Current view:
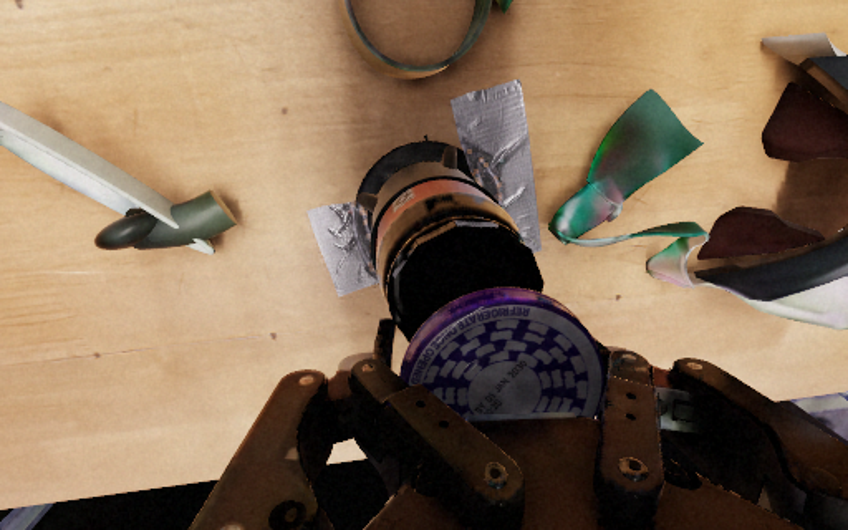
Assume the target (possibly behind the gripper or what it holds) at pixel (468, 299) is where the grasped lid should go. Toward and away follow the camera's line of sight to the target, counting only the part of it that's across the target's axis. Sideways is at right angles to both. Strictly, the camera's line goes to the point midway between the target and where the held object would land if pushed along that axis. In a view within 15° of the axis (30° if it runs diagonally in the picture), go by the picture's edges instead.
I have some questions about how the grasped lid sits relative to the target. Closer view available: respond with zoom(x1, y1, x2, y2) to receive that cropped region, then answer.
zoom(340, 70, 750, 480)
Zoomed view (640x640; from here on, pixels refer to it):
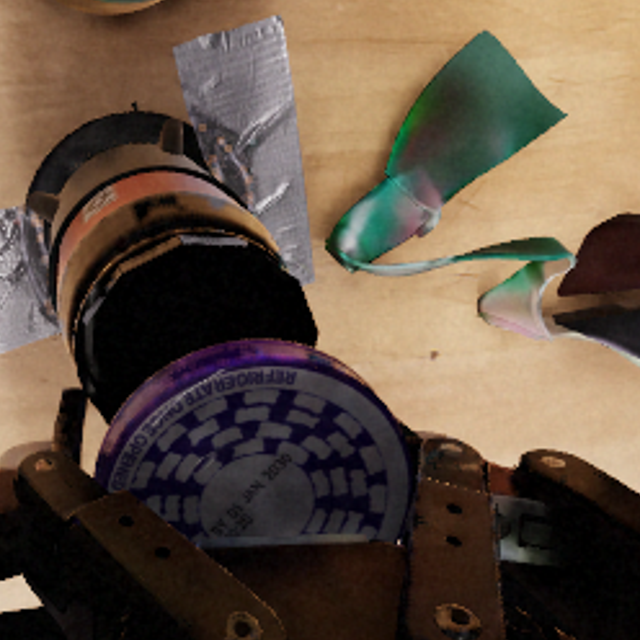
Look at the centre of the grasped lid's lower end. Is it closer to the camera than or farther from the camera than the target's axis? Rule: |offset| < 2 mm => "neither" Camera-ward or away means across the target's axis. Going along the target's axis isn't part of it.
Farther
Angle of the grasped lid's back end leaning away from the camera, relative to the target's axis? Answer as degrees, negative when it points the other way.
-6
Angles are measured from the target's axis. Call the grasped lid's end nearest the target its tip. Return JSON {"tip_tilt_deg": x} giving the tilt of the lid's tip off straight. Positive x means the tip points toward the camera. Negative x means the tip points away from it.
{"tip_tilt_deg": -6}
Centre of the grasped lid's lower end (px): (246, 482)
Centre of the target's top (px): (201, 358)
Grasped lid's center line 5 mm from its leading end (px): (252, 496)
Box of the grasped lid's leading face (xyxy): [93, 338, 396, 606]
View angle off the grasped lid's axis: 37°
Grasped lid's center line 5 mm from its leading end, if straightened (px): (253, 498)
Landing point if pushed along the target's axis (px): (218, 419)
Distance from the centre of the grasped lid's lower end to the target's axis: 18.9 mm
